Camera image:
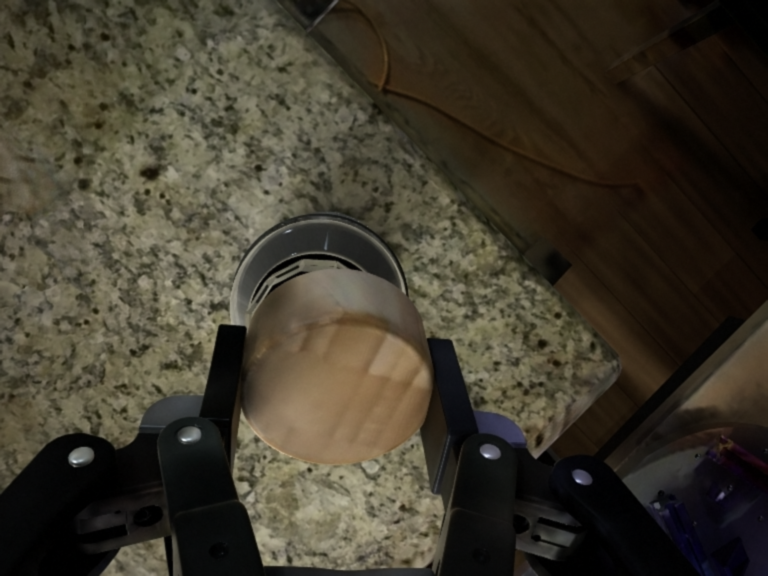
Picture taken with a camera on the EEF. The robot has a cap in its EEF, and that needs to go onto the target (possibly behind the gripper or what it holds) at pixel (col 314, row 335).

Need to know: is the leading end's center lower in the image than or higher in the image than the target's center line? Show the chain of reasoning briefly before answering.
Leading end at [337, 343], target at [314, 335]
Gap along the axis ≈ 15.3 mm
Pushed straight on, it lands at [337, 332]
Its miss has a component of 2.4 px up in the image
Scale that way ≈ 3.23 px/mm
Offset = 2.4 / 3.23 = 0.7 mm
Final answer: Higher
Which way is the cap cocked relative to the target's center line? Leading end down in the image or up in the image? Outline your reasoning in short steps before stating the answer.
Leading end at [337, 343]
20 mm back along its center line: [338, 391]
If it were straight, that would be at [336, 360]
The difference has a component of 33.1 px down in the image
At about 3.88 px/mm, that's 33.1 / 3.88 = 8.5 mm
Its rear end leans asin(8.5 / 20) = 25° that way, so its leading end points up in the image
Final answer: Up
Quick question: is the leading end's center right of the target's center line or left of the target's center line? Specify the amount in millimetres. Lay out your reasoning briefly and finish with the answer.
Leading end at [337, 343], target at [314, 335]
Gap along the axis ≈ 15.3 mm
Pushed straight on, it lands at [337, 332]
Its miss has a component of 22.6 px right
Scale that way ≈ 3.3 px/mm
Offset = 22.6 / 3.3 = 6.8 mm
Final answer: Right, 6.8 mm
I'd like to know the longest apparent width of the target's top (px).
141 px
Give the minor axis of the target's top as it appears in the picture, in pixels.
137 px
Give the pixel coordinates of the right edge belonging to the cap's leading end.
[424, 341]
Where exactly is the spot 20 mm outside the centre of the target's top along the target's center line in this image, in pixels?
[311, 349]
